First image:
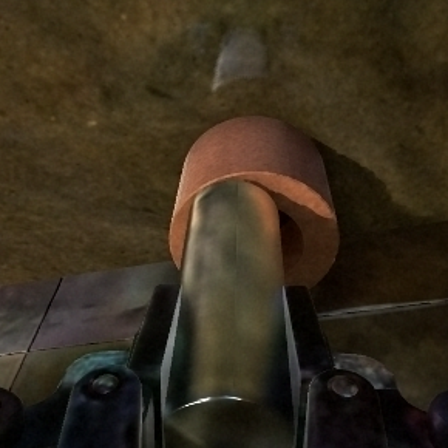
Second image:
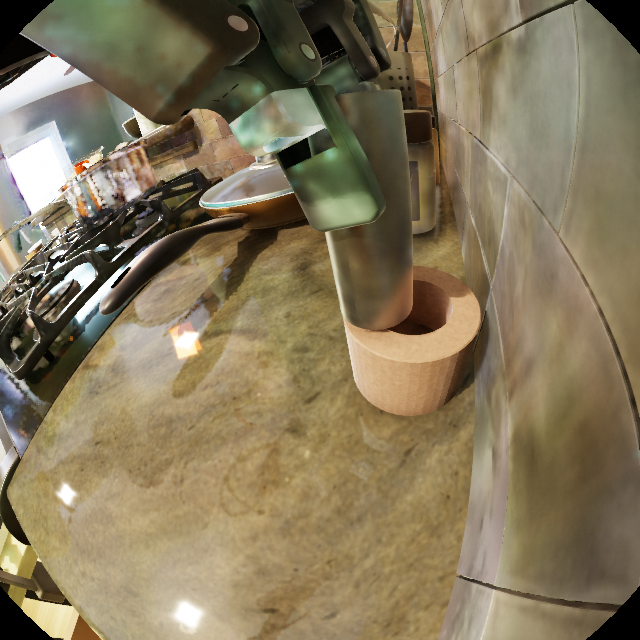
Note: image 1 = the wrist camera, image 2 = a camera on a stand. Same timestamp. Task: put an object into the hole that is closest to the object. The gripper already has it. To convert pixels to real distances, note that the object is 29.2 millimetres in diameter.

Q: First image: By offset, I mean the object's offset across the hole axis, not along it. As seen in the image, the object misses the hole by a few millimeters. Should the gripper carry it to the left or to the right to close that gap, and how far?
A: To the right, 7 mm

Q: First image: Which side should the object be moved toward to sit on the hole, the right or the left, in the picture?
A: right

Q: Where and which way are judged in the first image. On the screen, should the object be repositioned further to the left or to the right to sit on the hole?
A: It should be repositioned further to the right.

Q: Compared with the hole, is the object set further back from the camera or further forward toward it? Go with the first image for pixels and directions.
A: Further forward
